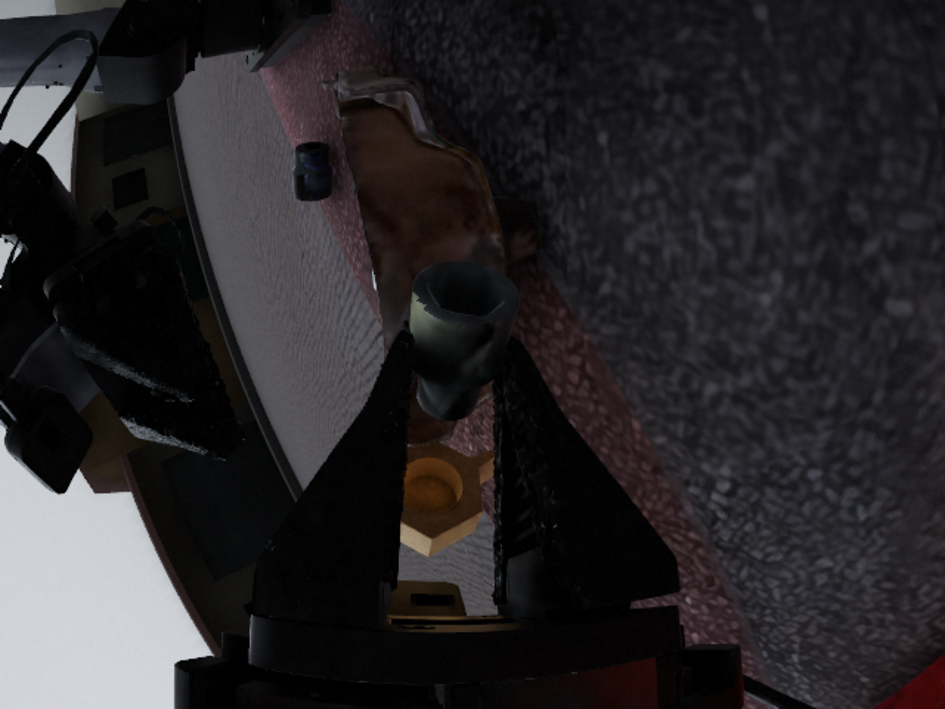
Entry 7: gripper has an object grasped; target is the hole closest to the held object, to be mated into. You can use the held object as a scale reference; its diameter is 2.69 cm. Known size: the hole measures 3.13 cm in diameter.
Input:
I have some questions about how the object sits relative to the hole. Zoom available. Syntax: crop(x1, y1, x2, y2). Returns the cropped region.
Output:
crop(180, 210, 630, 660)
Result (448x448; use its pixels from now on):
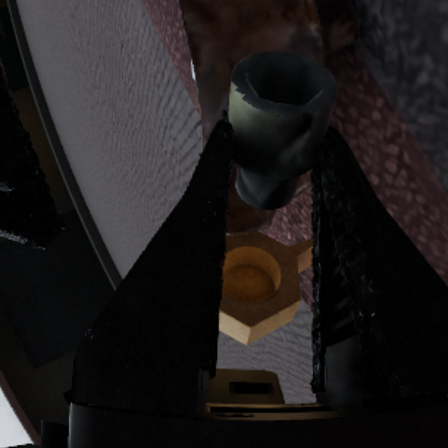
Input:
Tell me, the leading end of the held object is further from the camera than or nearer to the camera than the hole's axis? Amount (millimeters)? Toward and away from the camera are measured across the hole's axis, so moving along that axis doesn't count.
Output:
nearer, 10 mm
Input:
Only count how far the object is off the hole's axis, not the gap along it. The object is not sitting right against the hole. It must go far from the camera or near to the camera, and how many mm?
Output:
Far from the camera, by 10 mm.
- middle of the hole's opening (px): [249, 273]
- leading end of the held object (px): [266, 186]
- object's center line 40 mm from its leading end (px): [283, 87]
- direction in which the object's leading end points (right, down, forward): [-0.15, 0.70, 0.70]
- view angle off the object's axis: 39°
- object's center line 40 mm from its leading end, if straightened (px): [283, 88]
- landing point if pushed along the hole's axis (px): [247, 291]
